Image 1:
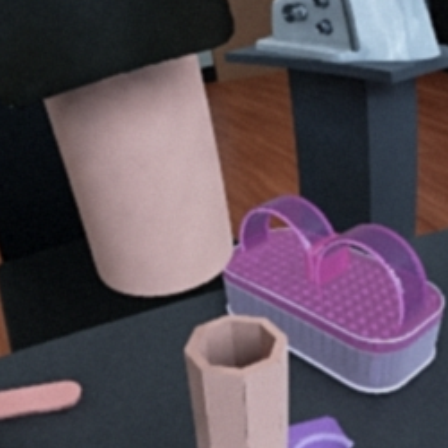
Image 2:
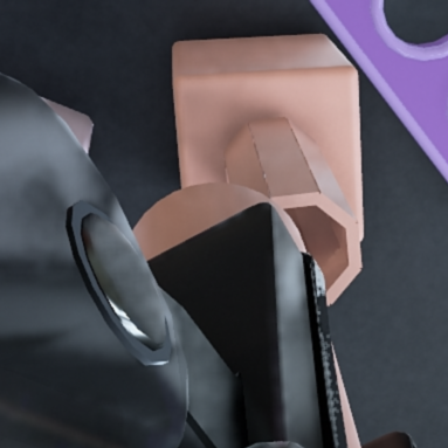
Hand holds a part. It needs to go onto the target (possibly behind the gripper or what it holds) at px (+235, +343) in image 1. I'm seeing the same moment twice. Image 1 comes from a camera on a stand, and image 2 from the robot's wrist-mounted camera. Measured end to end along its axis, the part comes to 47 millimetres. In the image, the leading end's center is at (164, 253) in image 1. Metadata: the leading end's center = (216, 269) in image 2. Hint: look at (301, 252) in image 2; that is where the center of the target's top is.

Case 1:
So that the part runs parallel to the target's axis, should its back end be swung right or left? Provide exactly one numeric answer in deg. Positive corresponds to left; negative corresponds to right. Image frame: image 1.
-2

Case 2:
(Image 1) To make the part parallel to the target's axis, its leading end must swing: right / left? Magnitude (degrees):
2° left

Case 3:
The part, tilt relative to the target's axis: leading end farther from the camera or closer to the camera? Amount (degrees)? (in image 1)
6° farther

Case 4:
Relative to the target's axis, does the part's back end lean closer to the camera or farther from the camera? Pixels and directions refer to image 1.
Closer

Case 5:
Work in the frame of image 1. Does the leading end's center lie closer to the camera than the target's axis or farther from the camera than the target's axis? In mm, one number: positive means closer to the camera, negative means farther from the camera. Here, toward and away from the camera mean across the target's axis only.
-5.9

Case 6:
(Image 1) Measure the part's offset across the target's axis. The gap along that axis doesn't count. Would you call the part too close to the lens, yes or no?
No

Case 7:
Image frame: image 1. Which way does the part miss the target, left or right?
left

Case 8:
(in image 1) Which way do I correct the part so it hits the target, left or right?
right
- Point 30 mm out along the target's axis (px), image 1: (206, 118)
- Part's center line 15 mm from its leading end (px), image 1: (139, 149)
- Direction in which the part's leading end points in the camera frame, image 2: [-0.16, -0.43, 0.89]
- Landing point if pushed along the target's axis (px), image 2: (212, 238)
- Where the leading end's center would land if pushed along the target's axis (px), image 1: (177, 324)

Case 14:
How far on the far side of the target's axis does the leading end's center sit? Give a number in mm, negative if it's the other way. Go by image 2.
-3.7
